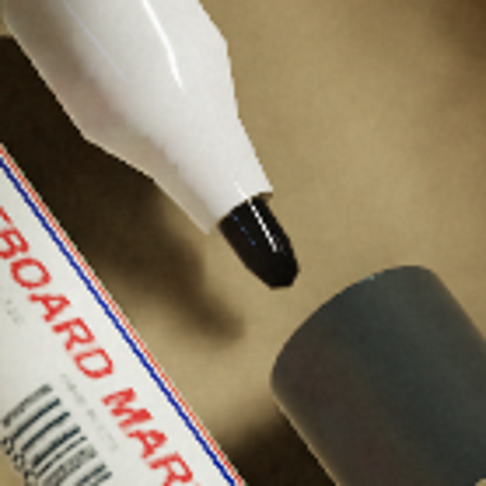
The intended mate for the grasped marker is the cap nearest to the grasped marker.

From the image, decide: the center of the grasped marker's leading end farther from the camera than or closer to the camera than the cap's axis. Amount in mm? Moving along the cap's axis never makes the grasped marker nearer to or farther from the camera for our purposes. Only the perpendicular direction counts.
farther, 0.9 mm

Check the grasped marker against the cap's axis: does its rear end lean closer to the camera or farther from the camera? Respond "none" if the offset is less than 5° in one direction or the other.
closer

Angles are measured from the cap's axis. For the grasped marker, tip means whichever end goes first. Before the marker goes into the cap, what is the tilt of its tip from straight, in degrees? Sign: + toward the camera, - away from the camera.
-15°
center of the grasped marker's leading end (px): (291, 287)
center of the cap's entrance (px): (354, 337)
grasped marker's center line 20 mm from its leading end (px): (135, 62)
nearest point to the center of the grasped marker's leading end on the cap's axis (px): (305, 270)
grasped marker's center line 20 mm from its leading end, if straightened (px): (145, 91)
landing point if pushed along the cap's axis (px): (340, 354)
